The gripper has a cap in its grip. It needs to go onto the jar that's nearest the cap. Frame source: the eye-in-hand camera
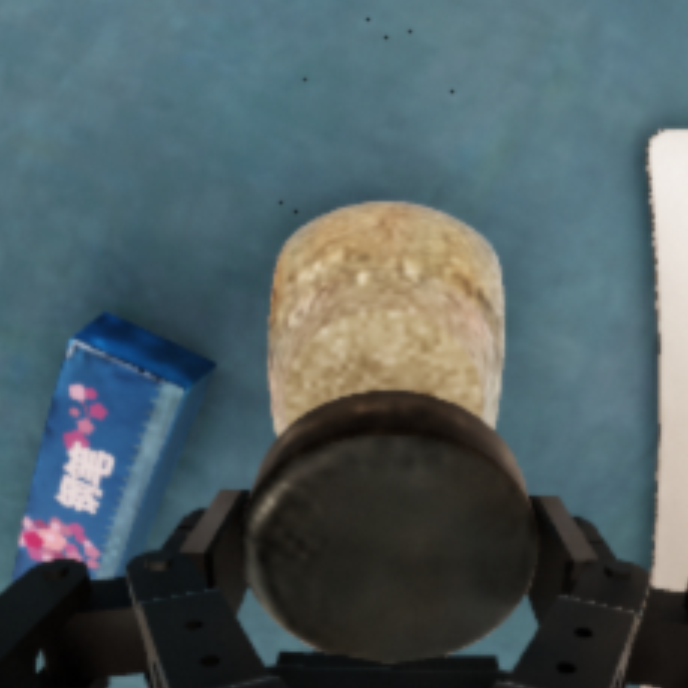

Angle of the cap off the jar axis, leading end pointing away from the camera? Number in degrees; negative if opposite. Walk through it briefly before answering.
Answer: If it were straight, the cap would be seen about 33° from end-on
It's seen about 35° from end-on
Its tail end leans 35 - 33 = 2° further from the camera, so its leading end points nearer to the camera
Final answer: -2
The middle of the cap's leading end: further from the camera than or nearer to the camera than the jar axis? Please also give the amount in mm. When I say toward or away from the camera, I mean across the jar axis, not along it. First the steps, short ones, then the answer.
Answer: Leading end at (389, 514), jar at (383, 407)
Gap along the axis ≈ 32.1 mm
Pushed straight on, it lands at (391, 452)
Its miss has a component of 45.5 px further from the camera
Scale that way ≈ 3.28 px/mm
Offset = 45.5 / 3.28 = 13.9 mm
Final answer: 13.9 mm further
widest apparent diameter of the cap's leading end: 273 px
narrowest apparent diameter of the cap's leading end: 224 px
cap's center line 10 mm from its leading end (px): (388, 540)
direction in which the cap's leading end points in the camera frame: [0.04, -0.50, 0.86]
